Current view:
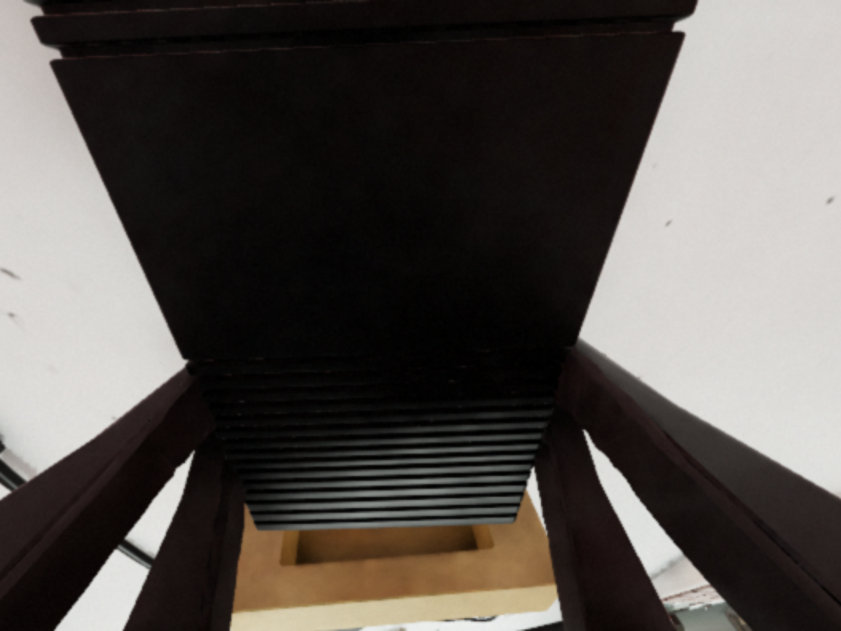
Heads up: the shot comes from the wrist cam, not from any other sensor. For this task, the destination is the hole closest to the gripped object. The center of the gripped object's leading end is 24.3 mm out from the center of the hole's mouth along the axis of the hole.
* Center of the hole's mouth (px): (384, 515)
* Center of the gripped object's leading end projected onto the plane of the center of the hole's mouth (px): (386, 527)
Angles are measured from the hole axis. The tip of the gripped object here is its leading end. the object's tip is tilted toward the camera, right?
yes
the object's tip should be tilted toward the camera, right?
no
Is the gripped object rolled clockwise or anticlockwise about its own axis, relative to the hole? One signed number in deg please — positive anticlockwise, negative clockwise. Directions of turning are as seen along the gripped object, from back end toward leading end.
-2.9
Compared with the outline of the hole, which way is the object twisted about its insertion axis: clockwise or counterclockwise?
It's twisted clockwise.
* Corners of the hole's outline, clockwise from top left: (290, 487), (471, 472), (496, 548), (278, 567)
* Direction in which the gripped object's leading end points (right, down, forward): [0.03, 0.80, 0.60]
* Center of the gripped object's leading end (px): (384, 486)
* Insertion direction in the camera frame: [0.04, 0.76, 0.64]
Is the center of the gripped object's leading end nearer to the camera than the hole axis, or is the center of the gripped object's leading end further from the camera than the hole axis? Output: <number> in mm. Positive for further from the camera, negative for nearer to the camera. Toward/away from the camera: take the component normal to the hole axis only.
-4
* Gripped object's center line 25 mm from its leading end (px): (381, 422)
